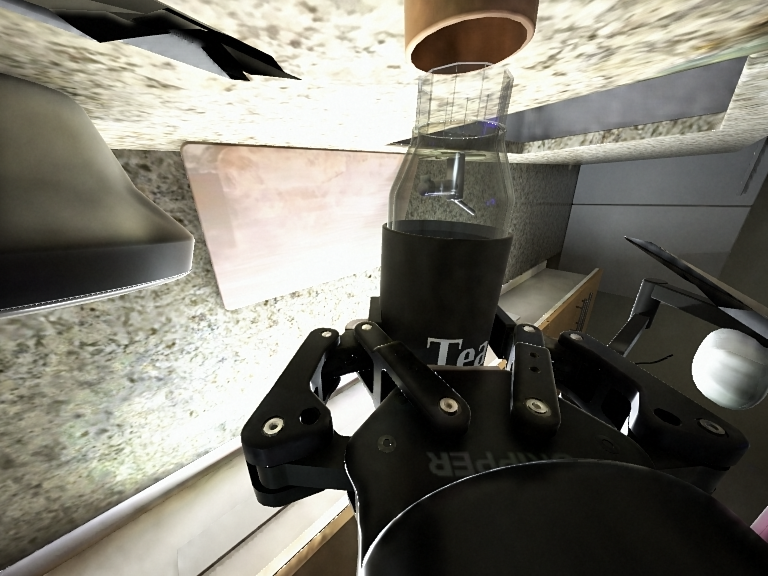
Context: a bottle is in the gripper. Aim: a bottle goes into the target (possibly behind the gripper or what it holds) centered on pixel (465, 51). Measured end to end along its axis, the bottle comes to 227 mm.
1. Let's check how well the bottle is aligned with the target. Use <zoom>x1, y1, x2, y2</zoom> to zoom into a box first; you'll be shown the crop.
<zoom>270, 0, 710, 440</zoom>
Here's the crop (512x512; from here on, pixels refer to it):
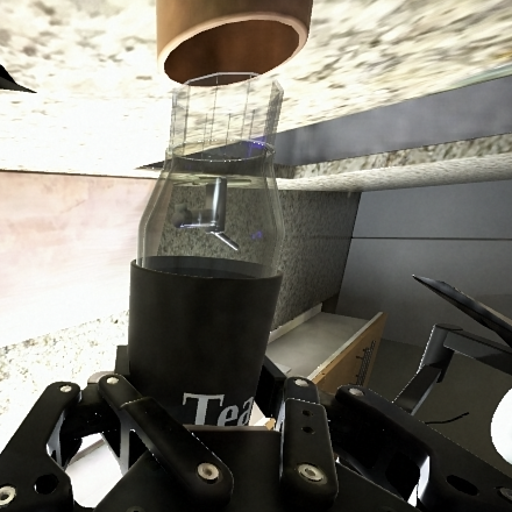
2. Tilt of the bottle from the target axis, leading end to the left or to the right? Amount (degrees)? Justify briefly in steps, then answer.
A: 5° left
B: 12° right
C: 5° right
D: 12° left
Leading end at [225, 96]
50 mm back along its center line: [207, 235]
If it were straight, that would be at [217, 235]
The difference has a component of 10.4 px to the left
At about 2.33 px/mm, that's 10.4 / 2.33 = 4.5 mm
Its back end leans asin(4.5 / 50) = 5° that way, so its leading end points to the right
Answer: C
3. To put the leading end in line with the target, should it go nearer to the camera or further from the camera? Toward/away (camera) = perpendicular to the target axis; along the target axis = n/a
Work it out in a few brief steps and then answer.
Leading end at [225, 96], target at [227, 59]
Gap along the axis ≈ 6.1 mm
Pushed straight in, it lands at [226, 76]
Its miss has a component of 16.6 px further from the camera
Scale that way ≈ 1.26 px/mm
Offset = 16.6 / 1.26 = 13.2 mm
Answer: nearer
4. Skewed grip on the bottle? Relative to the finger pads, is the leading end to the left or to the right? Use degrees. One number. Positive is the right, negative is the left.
1
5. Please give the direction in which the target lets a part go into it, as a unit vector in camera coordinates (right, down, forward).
[-0.05, -0.93, -0.37]
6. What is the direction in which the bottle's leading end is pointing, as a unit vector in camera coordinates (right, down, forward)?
[0.04, -0.93, -0.38]
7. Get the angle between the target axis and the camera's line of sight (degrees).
70
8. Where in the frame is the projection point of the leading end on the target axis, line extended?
[226, 82]
